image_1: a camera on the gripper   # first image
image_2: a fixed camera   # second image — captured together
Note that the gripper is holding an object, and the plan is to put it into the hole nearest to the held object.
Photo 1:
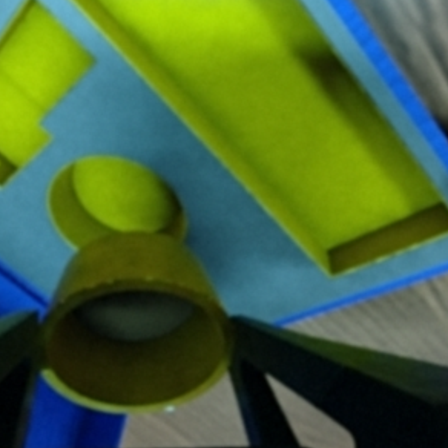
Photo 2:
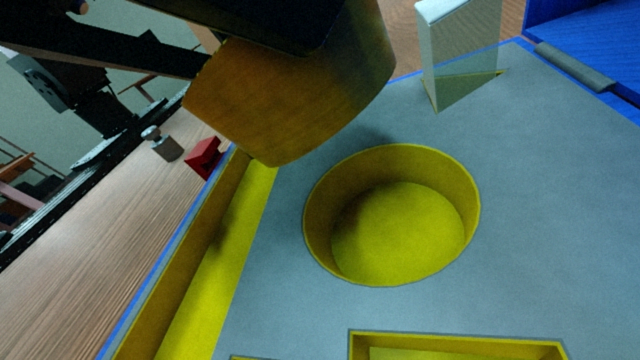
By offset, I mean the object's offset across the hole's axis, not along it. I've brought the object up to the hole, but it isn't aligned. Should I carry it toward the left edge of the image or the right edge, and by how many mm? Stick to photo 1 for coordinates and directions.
The left edge, 15.8 mm
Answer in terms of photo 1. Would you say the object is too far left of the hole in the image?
No
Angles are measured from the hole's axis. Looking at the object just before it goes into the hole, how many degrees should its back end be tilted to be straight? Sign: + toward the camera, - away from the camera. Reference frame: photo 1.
-10°
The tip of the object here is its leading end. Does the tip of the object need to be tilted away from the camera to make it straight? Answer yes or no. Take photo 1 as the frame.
no
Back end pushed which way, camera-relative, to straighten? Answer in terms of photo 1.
Away from the camera.
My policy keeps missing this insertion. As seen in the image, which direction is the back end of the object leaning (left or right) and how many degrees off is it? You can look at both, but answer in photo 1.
Right, 13 degrees
